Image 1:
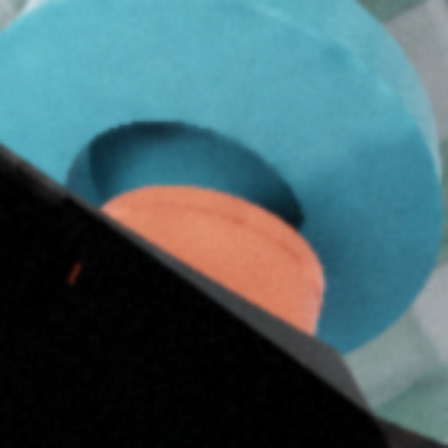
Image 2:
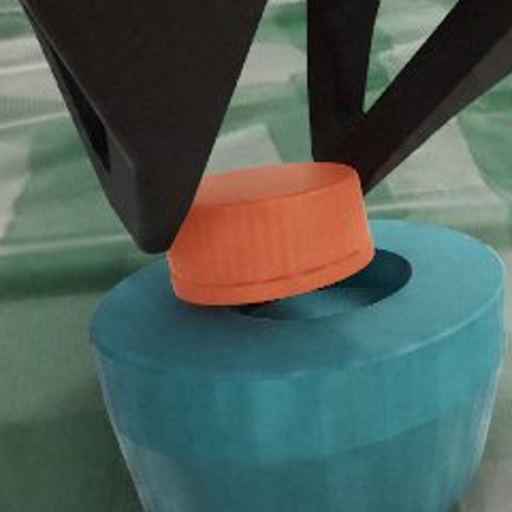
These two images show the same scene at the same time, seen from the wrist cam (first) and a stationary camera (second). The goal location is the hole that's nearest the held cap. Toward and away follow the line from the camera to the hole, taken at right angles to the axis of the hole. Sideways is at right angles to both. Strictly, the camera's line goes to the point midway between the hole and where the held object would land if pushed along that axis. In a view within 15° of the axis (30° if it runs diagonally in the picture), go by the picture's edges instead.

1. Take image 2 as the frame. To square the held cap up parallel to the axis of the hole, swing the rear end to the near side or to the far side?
Near side
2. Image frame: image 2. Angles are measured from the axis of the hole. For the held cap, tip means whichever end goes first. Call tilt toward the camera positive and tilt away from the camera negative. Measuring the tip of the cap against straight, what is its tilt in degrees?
+4°
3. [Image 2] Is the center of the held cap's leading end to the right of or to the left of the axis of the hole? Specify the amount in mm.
6.4 mm left
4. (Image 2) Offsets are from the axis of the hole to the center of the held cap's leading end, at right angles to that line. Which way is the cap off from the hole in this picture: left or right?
left
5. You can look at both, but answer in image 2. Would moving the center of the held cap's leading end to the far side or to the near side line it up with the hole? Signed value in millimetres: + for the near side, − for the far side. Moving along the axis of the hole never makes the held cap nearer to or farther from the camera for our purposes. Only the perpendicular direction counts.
-0.7
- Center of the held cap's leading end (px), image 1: (203, 272)
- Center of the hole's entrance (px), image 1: (180, 224)
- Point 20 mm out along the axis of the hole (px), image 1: (140, 334)
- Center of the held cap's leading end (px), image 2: (279, 267)
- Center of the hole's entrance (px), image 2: (319, 278)
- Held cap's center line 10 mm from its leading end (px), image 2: (268, 215)
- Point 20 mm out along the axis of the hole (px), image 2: (308, 177)
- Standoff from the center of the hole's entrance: 3.5 mm
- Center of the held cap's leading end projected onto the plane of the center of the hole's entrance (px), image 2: (282, 284)
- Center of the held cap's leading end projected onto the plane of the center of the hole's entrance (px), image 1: (208, 255)
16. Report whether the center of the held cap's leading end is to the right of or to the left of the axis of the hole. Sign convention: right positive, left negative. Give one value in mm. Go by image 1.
5.0
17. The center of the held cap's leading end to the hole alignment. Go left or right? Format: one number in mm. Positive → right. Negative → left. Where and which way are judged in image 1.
-5.0
